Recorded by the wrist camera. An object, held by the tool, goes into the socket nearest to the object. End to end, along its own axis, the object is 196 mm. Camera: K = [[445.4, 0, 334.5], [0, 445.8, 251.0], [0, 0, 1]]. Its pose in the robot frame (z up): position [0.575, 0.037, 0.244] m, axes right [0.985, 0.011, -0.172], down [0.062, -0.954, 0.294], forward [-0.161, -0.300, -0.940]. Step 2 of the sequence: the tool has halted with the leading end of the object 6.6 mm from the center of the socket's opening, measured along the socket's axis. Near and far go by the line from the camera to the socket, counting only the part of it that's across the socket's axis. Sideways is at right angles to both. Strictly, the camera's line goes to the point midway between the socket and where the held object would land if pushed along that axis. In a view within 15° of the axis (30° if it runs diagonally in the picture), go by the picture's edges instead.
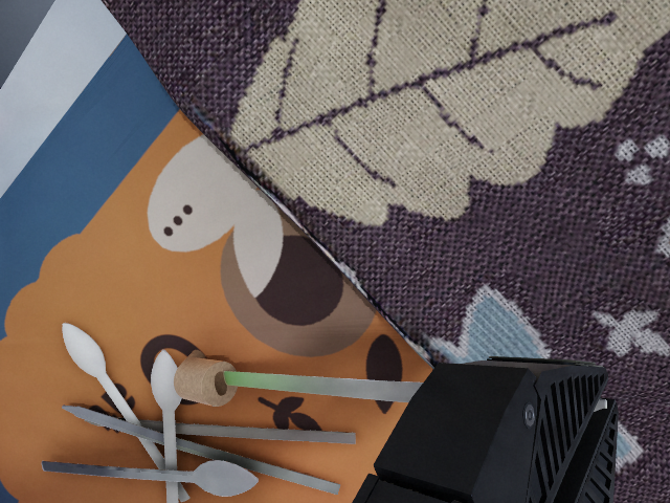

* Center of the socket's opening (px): (220, 383)
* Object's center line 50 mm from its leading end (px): (280, 381)
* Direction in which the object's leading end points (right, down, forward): [-0.73, 0.15, 0.67]
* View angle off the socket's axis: 35 degrees
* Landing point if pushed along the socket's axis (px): (219, 376)
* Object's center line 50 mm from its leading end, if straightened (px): (282, 387)
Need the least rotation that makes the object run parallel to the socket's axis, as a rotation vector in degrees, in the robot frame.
[2, 0, -3]
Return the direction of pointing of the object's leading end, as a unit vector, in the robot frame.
[-0.81, -0.35, -0.46]
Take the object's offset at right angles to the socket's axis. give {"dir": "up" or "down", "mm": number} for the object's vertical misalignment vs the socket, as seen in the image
{"dir": "up", "mm": 3.7}
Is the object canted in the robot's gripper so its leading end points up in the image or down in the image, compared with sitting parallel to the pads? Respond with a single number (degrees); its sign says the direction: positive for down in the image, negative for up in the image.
0
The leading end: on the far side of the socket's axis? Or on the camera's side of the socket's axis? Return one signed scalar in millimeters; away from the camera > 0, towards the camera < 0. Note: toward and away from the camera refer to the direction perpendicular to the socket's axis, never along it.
-2.0
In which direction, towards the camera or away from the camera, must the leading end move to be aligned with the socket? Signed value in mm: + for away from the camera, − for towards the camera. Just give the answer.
+2.0
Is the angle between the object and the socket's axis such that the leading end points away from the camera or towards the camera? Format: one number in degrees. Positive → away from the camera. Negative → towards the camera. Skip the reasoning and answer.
+2
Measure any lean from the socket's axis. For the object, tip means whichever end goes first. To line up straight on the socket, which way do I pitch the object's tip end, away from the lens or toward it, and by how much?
Toward the lens, 2°
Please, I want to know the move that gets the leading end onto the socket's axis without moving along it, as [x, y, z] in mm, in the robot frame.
[0.9, -4.0, 0.9]
